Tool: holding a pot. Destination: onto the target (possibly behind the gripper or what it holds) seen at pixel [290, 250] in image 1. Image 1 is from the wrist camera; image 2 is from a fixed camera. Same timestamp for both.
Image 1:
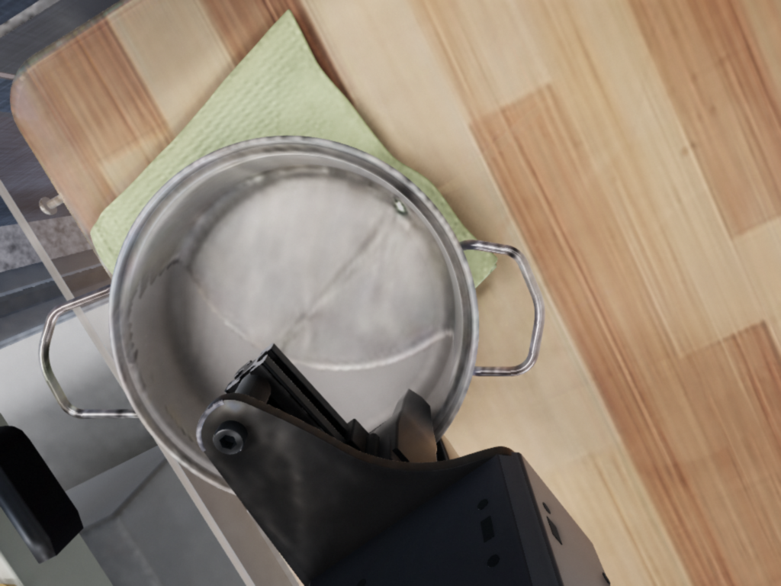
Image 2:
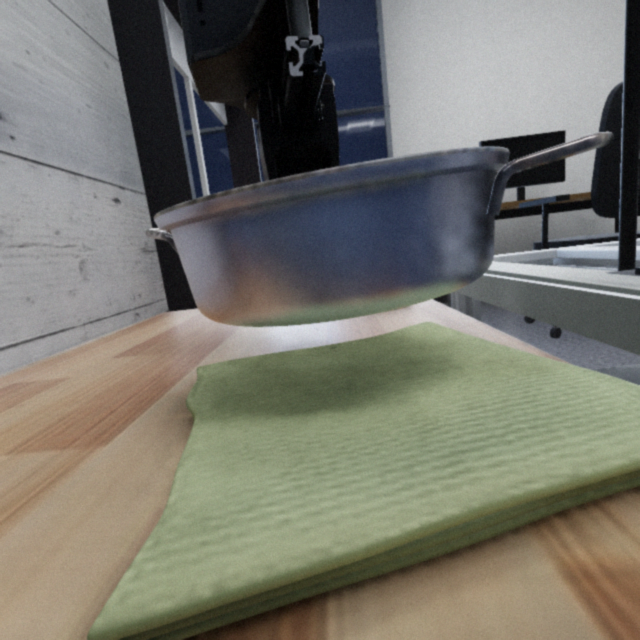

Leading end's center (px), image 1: [311, 310]
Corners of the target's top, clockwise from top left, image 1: [285, 8], [517, 259], [292, 458], [74, 241]
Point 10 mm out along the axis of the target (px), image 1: [283, 254]
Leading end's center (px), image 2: [342, 287]
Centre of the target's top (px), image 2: [367, 382]
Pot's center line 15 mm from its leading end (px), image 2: [334, 240]
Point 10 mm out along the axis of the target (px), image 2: [363, 347]
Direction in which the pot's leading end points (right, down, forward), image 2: [0.17, 0.95, 0.25]
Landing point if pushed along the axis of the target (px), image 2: [350, 363]
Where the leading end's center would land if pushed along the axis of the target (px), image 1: [326, 293]
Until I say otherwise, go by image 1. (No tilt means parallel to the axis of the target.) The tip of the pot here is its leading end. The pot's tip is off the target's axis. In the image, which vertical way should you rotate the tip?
Up
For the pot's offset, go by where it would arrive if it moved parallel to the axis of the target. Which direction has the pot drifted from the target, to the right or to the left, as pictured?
It has drifted to the right.
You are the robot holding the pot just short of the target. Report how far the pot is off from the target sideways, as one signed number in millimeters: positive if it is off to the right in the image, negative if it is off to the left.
+12.1 mm
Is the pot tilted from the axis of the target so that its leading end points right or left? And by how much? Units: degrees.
1.0 degrees left
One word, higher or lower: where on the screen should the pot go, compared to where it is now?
higher
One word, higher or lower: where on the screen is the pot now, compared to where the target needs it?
lower
